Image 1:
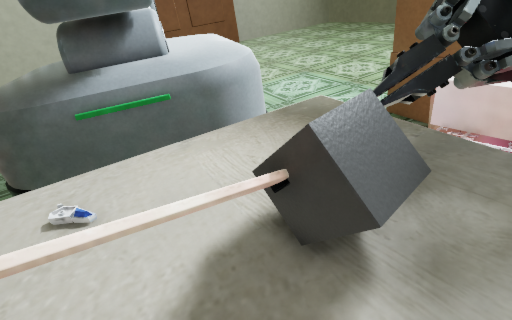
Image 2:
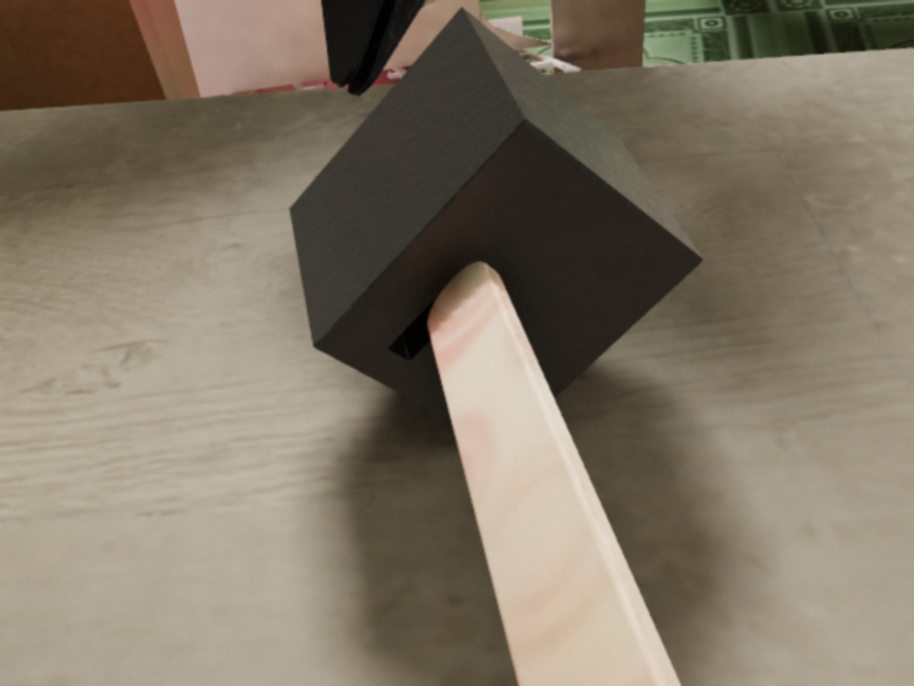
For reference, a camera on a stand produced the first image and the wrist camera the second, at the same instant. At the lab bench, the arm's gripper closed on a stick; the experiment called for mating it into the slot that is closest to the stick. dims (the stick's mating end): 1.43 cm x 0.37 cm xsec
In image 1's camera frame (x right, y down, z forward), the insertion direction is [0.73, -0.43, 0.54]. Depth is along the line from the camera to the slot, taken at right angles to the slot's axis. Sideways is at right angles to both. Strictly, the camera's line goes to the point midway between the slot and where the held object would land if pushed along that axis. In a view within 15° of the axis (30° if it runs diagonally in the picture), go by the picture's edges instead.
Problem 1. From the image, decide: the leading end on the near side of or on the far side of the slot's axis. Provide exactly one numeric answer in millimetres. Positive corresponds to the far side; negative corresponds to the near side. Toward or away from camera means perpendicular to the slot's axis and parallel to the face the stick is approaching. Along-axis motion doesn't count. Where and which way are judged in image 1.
-9.7
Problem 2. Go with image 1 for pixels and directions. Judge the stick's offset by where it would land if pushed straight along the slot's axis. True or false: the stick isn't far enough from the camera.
True
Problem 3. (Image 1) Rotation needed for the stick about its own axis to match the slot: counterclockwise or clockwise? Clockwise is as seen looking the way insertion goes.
Counterclockwise
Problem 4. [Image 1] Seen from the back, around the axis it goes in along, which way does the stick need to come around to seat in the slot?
Counterclockwise
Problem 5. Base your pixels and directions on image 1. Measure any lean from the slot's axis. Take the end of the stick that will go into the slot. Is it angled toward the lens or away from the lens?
Away from the lens
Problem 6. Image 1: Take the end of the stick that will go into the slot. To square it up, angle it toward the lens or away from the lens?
Toward the lens
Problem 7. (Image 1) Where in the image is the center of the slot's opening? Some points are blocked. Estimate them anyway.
(279, 184)
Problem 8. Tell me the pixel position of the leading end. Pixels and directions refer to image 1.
(284, 175)
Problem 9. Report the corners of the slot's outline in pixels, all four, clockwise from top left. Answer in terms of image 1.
(268, 184), (284, 174), (290, 183), (274, 193)
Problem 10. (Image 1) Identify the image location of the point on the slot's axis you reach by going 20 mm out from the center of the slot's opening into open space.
(248, 205)
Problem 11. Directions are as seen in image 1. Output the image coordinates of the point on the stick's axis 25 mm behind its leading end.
(238, 190)
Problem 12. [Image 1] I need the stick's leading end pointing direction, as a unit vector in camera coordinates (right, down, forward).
[0.78, -0.20, 0.60]
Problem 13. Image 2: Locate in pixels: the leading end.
(458, 286)
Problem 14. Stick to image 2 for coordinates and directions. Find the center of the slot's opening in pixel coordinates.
(427, 324)
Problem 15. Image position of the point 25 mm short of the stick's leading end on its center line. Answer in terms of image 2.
(480, 353)
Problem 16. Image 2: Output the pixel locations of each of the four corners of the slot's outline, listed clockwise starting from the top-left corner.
(447, 286), (469, 300), (409, 361), (386, 348)
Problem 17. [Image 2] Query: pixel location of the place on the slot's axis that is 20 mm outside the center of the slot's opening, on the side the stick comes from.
(452, 401)
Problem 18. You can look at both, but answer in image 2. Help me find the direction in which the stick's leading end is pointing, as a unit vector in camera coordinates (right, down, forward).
[-0.13, -0.44, 0.89]
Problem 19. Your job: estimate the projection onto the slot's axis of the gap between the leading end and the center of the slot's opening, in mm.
1.7
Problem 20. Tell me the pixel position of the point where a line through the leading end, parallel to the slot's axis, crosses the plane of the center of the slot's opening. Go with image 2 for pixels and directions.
(456, 280)
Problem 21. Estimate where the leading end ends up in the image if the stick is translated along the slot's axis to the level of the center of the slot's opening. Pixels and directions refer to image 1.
(286, 173)
